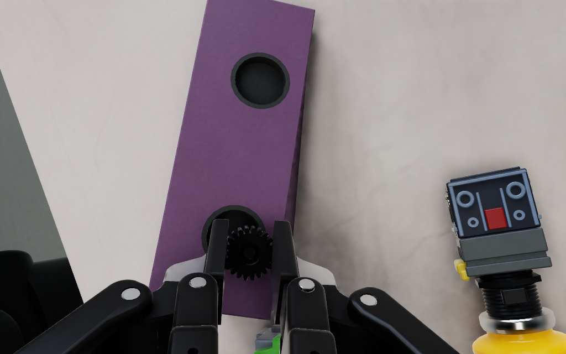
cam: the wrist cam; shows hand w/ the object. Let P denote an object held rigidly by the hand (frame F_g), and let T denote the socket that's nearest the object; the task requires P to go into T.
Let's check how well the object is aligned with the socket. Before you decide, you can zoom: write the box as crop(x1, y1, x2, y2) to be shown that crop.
crop(190, 200, 320, 330)
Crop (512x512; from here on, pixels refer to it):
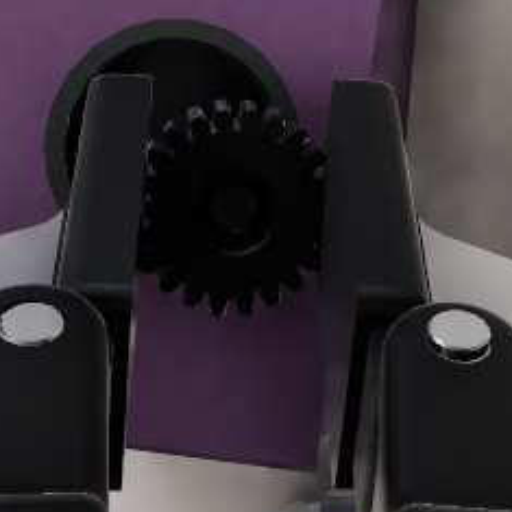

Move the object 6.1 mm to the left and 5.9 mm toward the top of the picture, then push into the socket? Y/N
No. Tilt the object's back end 3 deg to the right and 7 deg toward the top of the picture, pivoting on its leading end. Then make that move, and guide it straight in.

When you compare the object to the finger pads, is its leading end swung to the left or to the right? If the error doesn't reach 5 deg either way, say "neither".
neither

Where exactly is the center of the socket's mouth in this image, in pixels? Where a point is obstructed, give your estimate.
(174, 145)

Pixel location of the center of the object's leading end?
(231, 198)

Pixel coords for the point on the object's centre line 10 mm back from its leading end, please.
(234, 208)

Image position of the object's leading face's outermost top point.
(232, 98)

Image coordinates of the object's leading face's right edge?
(329, 198)

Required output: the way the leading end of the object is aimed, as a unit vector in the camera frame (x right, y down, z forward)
[-0.11, 0.06, 0.99]

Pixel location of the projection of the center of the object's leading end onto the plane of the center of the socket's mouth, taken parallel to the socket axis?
(226, 198)

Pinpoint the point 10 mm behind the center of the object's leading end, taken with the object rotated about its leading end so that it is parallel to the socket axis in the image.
(238, 197)

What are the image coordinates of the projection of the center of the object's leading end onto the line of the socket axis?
(176, 143)
